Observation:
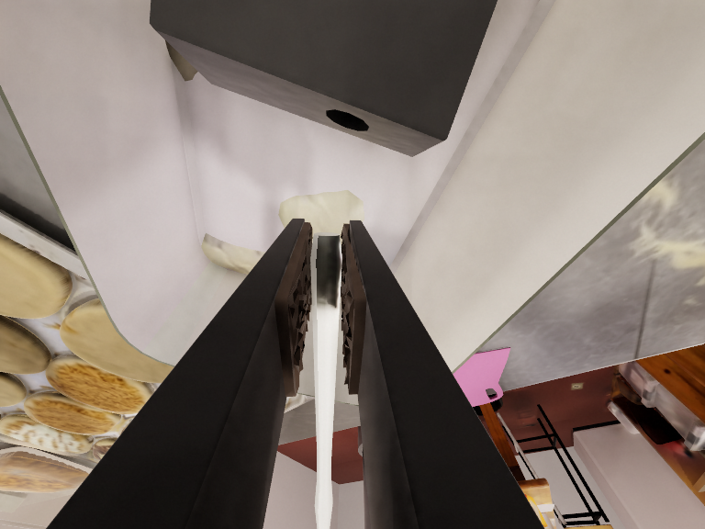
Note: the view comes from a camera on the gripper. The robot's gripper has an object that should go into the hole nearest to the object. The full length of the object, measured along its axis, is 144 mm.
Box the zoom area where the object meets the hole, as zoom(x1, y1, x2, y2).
zoom(200, 80, 490, 370)
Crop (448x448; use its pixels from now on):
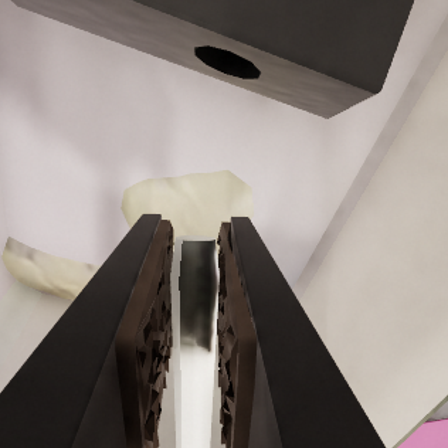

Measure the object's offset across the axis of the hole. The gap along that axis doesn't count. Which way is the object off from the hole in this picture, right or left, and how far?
Right, 2.5 mm

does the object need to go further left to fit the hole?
yes

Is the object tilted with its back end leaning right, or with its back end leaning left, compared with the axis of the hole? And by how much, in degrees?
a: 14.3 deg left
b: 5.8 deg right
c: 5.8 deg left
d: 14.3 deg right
d

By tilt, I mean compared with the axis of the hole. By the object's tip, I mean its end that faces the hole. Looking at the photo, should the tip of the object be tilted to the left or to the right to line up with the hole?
To the right.

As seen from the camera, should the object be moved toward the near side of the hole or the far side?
near

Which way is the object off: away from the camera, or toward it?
away
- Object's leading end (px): (195, 237)
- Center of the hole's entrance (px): (227, 63)
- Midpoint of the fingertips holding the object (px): (196, 271)
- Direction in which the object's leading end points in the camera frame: [0.04, -0.96, -0.26]
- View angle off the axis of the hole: 73.7 deg
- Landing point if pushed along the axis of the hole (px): (240, 72)
